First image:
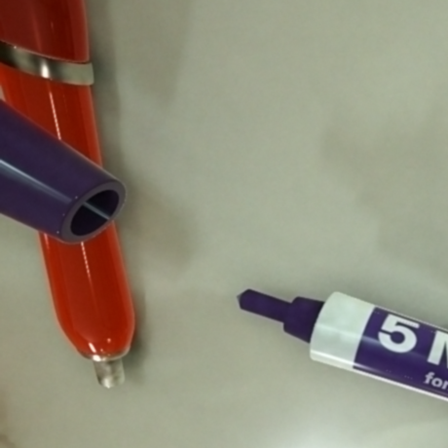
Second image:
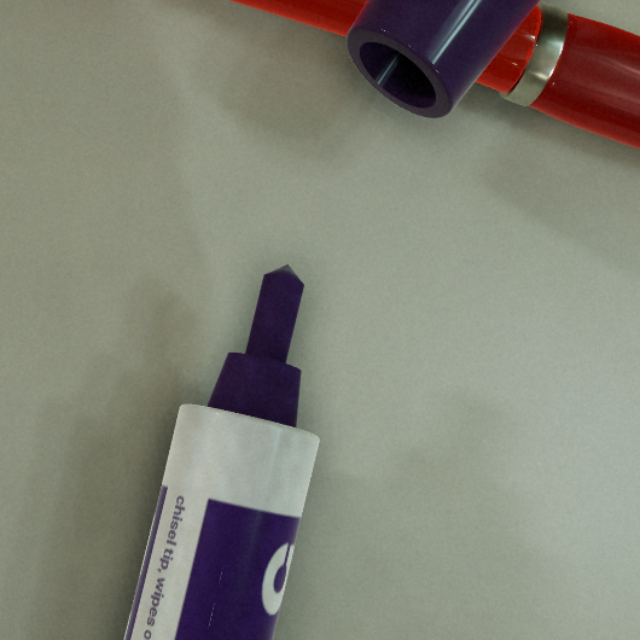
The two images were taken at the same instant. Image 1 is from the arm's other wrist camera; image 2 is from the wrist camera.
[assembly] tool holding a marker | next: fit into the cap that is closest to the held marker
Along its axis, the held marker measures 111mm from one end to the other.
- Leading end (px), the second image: (287, 264)
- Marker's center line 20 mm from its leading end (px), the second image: (249, 428)
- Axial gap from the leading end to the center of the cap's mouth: 27 mm
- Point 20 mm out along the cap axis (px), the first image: (207, 276)
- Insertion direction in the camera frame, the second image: [0.57, -0.82, 0.00]
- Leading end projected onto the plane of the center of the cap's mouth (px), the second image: (416, 77)
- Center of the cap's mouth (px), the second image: (397, 76)
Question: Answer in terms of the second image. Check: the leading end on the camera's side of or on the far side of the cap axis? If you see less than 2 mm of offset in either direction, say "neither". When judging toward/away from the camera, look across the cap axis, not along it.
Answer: Camera's side
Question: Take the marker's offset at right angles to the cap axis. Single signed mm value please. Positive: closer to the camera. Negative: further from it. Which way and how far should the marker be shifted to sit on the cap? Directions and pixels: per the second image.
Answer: -3
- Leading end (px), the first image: (236, 296)
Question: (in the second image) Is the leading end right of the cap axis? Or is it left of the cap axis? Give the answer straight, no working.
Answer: Right
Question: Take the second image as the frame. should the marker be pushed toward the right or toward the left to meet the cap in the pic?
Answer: toward the left
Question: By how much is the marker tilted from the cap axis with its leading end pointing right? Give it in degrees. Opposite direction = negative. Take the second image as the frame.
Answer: -21
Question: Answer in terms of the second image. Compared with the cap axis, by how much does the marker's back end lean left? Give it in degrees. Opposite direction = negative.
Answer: -21
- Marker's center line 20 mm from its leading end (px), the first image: (328, 326)
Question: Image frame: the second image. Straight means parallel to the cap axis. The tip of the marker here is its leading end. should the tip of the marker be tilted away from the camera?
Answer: no
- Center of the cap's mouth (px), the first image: (95, 212)
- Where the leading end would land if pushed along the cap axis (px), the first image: (84, 210)
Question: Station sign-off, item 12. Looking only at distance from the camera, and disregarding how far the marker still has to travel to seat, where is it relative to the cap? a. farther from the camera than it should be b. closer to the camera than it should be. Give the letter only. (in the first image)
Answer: b
